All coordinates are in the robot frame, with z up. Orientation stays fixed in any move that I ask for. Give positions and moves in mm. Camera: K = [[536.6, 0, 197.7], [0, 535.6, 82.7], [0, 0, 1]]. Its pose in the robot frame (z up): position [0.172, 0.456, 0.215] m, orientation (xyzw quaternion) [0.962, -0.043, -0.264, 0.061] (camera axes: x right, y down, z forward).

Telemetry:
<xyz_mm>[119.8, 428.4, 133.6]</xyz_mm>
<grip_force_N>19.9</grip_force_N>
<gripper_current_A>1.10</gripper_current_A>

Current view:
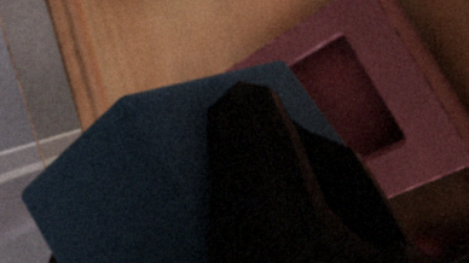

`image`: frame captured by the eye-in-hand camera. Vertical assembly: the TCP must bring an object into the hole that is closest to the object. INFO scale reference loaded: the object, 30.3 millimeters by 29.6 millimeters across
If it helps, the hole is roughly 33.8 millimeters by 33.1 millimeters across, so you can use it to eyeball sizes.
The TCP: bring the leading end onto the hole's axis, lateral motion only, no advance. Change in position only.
[4.1, 2.5, 0.0]
